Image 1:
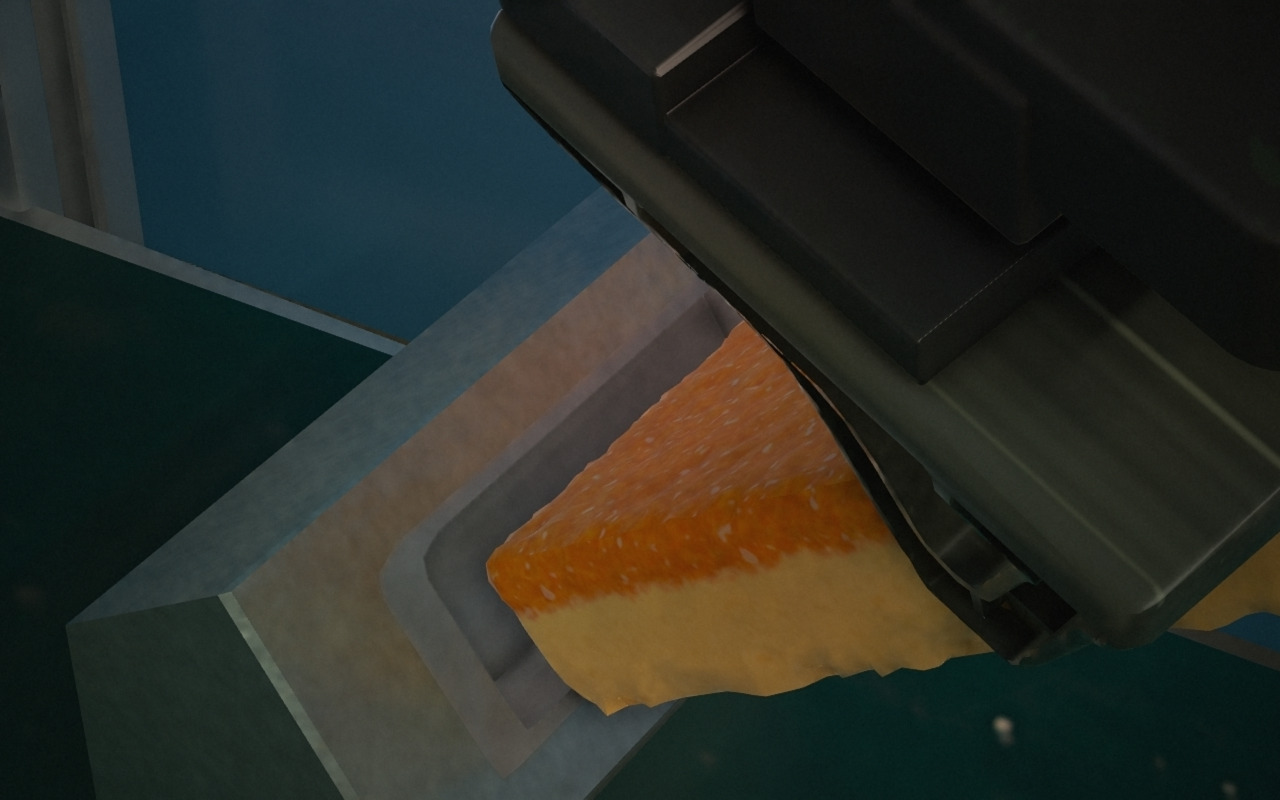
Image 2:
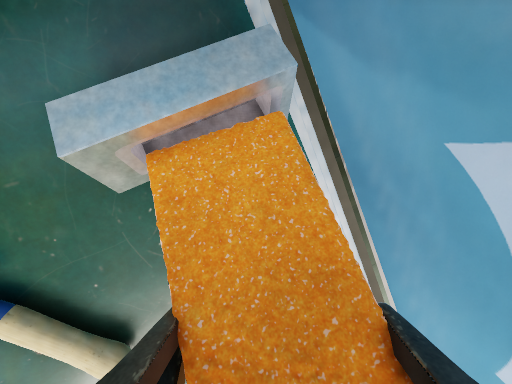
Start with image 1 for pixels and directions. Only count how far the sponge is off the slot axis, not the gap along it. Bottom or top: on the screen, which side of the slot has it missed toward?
bottom
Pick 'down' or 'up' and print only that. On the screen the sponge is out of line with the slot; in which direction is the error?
down
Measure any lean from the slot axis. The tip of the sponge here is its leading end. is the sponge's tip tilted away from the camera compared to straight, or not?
yes
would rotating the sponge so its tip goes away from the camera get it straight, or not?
no
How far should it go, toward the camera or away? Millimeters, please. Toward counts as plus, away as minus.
+4 mm
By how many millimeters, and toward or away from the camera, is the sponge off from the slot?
4 mm away from the camera.
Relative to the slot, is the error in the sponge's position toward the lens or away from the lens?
Away from the lens
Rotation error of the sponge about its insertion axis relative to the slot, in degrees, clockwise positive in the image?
-2
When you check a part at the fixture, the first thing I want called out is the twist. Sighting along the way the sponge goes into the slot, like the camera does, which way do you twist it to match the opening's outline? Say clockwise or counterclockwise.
clockwise
